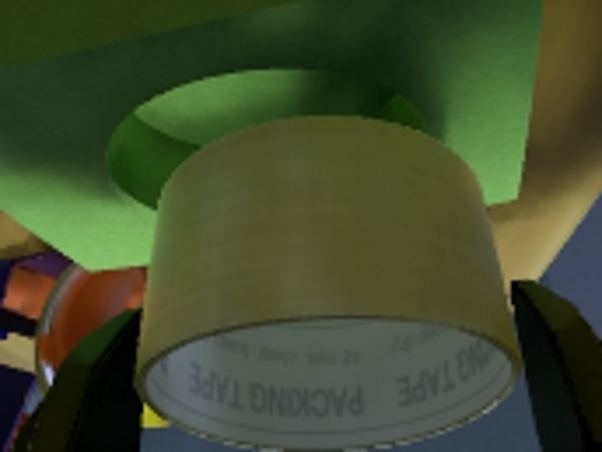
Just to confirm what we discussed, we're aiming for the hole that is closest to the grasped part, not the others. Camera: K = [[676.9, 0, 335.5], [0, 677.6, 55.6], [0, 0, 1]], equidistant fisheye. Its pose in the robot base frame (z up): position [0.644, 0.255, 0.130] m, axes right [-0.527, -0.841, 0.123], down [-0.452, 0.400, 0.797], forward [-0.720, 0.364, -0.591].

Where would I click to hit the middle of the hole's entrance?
[269, 164]
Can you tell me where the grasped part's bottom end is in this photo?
[322, 229]
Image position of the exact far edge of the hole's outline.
[279, 226]
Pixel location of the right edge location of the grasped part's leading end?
[482, 218]
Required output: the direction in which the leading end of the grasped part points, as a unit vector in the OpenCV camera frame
[-0.05, -0.64, 0.76]
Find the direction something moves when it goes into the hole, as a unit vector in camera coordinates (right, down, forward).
[-0.12, -0.80, 0.59]
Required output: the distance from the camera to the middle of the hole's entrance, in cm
17.1 cm
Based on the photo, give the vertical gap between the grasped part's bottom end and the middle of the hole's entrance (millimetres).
17 mm
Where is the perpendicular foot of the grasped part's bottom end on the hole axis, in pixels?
[275, 228]
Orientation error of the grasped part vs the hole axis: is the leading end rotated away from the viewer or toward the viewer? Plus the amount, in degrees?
away, 13°
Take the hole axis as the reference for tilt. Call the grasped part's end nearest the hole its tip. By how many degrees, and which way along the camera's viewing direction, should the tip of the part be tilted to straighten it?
13° toward the camera
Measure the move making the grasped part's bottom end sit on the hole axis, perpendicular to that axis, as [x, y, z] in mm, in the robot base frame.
[8.8, 7.7, 0.0]
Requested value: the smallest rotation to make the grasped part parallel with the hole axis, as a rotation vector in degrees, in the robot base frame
[-4, -13, 0]
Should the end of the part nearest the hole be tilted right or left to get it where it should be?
left
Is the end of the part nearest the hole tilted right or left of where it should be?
right
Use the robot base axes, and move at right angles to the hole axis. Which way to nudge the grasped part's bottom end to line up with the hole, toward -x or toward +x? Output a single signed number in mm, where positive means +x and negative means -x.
+9
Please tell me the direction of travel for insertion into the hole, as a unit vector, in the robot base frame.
[0.00, 0.00, -1.00]
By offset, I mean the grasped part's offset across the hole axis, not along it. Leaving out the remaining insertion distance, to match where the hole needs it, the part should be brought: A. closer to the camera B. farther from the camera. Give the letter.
A
